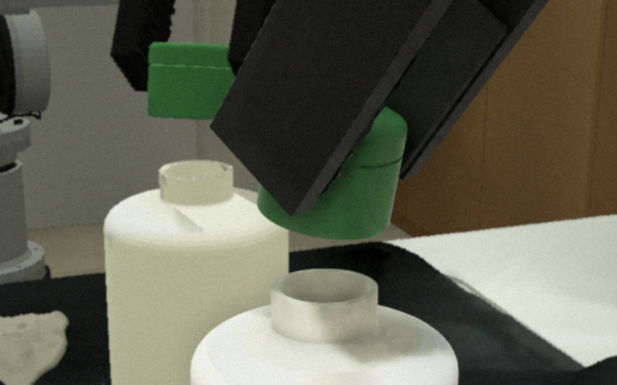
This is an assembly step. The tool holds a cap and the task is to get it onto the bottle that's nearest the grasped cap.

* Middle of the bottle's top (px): [324, 285]
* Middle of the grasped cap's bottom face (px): [323, 212]
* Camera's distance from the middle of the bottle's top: 23.7 cm
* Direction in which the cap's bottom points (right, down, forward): [-0.15, 0.92, 0.36]
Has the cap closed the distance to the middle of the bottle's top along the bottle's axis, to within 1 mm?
No
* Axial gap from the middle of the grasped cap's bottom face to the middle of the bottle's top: 19 mm
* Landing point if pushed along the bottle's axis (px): [322, 286]
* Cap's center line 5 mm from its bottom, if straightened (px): [323, 192]
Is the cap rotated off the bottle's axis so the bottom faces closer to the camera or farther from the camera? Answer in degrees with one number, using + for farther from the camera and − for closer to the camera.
6
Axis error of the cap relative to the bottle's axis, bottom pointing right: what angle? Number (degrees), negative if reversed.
-8
